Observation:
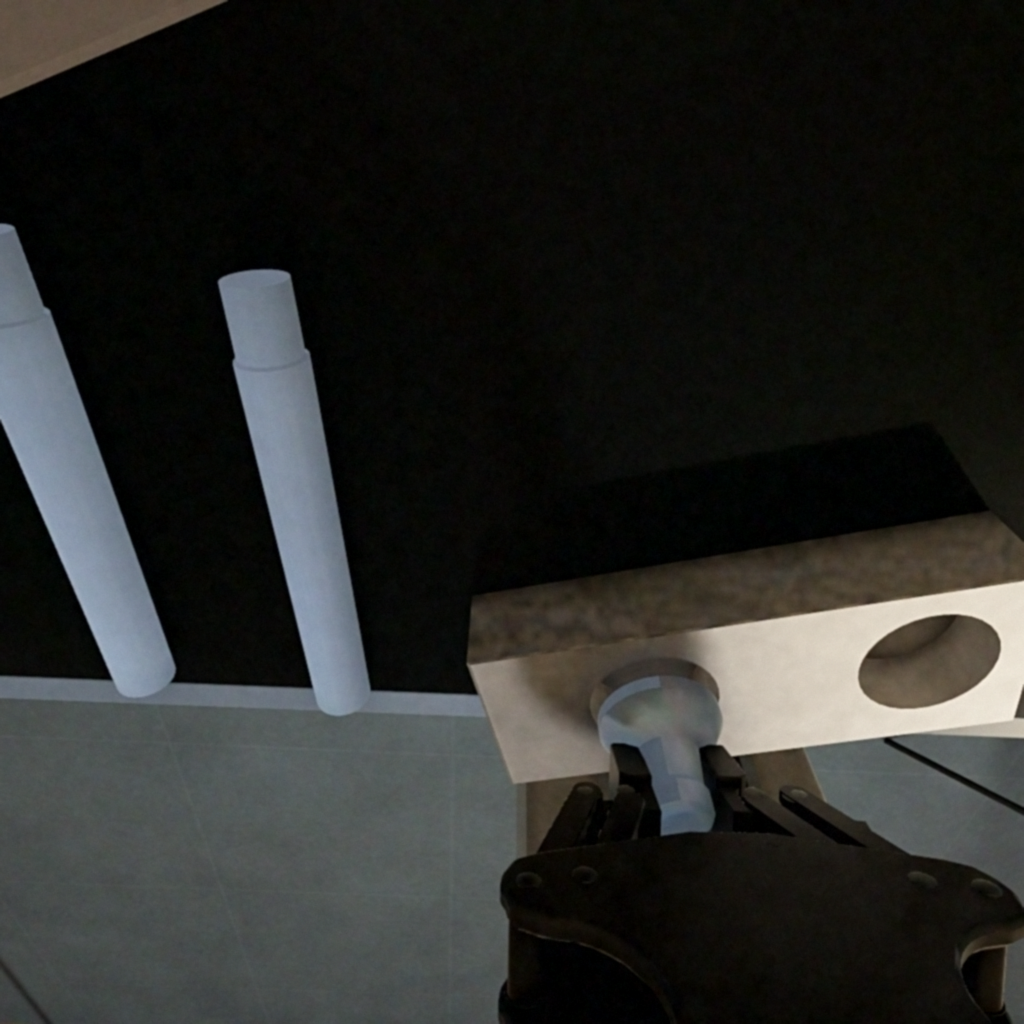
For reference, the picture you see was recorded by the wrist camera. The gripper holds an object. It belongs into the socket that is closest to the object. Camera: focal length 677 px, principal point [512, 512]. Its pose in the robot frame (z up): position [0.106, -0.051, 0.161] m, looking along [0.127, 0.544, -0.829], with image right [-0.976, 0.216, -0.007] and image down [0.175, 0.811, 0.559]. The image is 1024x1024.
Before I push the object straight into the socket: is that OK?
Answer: Not yet. Move the object 3.8 mm toward the camera. Then guide it straight in.
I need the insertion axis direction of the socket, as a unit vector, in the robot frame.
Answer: [0.00, 0.00, -1.00]
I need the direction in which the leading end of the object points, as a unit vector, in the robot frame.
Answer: [0.00, 0.01, -1.00]
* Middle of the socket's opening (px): [654, 702]
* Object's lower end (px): [658, 718]
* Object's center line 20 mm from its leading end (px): [671, 778]
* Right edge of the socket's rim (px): [719, 691]
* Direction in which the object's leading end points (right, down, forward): [0.01, -0.55, 0.83]
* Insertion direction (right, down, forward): [0.01, -0.56, 0.83]
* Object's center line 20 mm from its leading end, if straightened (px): [671, 779]
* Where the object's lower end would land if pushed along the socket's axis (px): [656, 710]
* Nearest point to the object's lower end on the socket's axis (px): [655, 709]
